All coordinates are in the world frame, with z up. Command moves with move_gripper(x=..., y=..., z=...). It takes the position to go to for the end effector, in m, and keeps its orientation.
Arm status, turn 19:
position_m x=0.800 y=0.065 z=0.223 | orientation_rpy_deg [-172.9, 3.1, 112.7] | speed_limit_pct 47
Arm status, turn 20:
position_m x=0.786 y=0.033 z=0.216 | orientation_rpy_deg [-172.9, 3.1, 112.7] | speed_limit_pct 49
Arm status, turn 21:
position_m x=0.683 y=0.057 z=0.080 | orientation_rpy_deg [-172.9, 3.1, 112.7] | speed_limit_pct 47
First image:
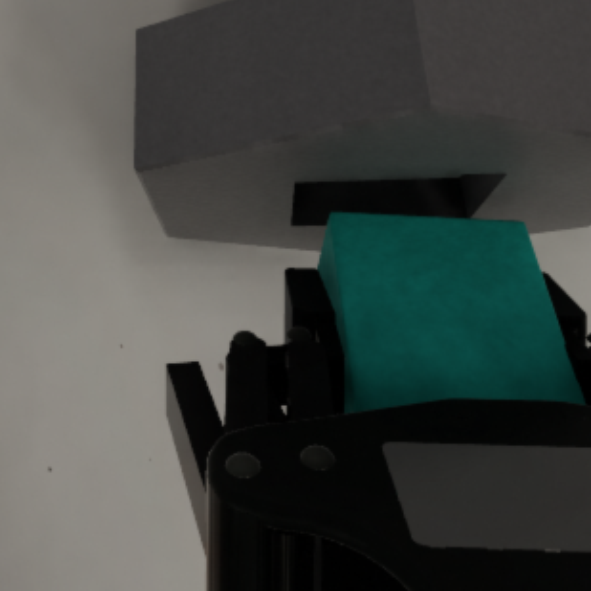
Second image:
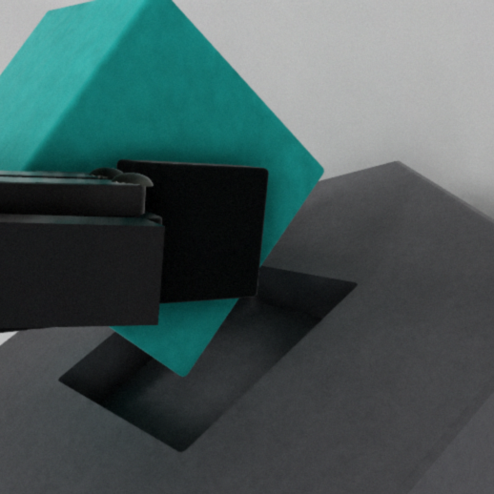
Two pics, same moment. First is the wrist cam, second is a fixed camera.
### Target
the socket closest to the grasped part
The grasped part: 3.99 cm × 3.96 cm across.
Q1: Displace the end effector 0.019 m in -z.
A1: move_gripper(x=0.683, y=0.057, z=0.061)

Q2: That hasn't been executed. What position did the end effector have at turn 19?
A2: x=0.800 y=0.065 z=0.223
